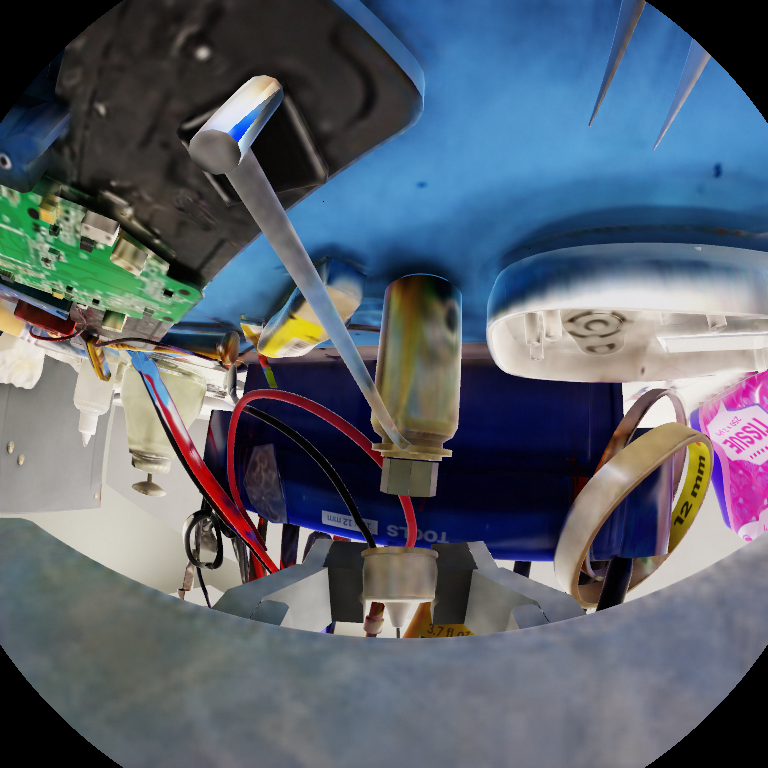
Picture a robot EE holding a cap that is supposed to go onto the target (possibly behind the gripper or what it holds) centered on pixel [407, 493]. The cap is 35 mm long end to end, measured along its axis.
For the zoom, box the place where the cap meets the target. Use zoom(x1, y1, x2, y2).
zoom(280, 470, 490, 680)
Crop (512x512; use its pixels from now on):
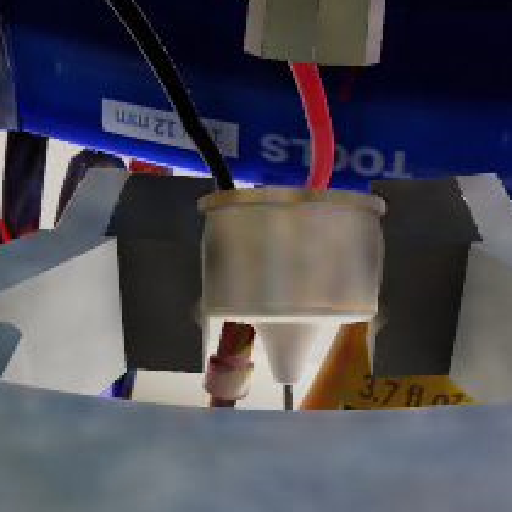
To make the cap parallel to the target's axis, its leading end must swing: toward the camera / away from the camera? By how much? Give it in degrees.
28° toward
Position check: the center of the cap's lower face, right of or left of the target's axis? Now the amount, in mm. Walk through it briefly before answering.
Leading end at [291, 206], target at [311, 57]
Gap along the axis ≈ 16.6 mm
Pushed straight on, it lands at [308, 55]
Its miss has a component of 3.6 px left
Scale that way ≈ 9.74 px/mm
Offset = 3.6 / 9.74 = 0.4 mm
=> 0.4 mm left
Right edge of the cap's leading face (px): [385, 205]
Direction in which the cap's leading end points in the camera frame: [0.04, -0.75, 0.67]
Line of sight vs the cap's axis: 79°
